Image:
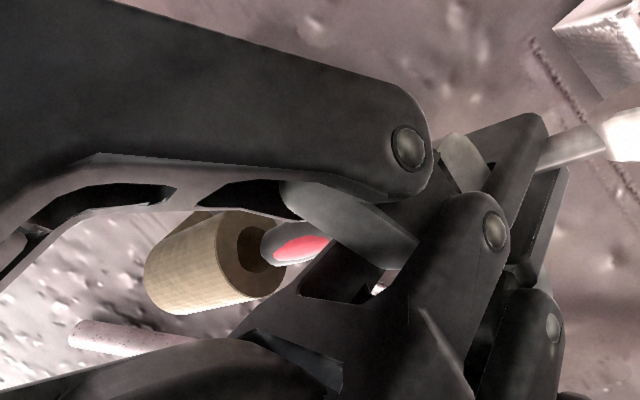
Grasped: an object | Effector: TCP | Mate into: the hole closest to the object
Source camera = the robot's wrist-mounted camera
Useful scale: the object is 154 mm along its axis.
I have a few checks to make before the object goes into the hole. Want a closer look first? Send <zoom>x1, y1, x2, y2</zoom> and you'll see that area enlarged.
<zoom>200, 150, 350, 300</zoom>
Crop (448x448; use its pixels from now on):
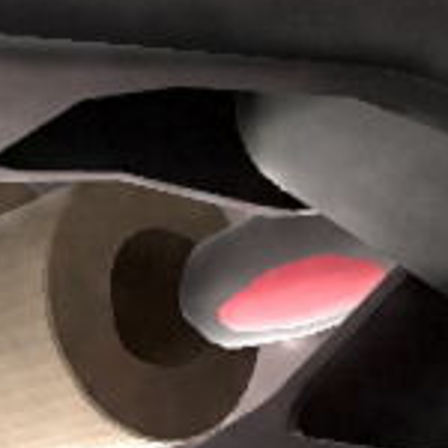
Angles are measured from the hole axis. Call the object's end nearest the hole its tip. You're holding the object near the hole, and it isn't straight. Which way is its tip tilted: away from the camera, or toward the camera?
away
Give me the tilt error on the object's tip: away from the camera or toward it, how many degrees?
Away from the camera, 12.0°
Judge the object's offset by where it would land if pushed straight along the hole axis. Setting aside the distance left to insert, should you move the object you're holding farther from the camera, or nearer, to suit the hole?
Nearer
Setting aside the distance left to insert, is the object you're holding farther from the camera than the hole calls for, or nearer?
Farther
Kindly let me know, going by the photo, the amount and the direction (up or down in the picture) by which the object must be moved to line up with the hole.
Up, 2 mm
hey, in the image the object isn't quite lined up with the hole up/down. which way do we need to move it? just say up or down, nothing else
up
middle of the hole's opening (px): (166, 296)
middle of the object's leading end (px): (204, 299)
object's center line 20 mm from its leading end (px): (283, 272)
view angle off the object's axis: 35.1°
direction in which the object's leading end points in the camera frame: [-0.67, 0.30, 0.68]
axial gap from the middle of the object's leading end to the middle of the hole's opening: 5 mm
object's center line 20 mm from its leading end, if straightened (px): (303, 267)
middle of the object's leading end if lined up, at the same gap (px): (186, 289)
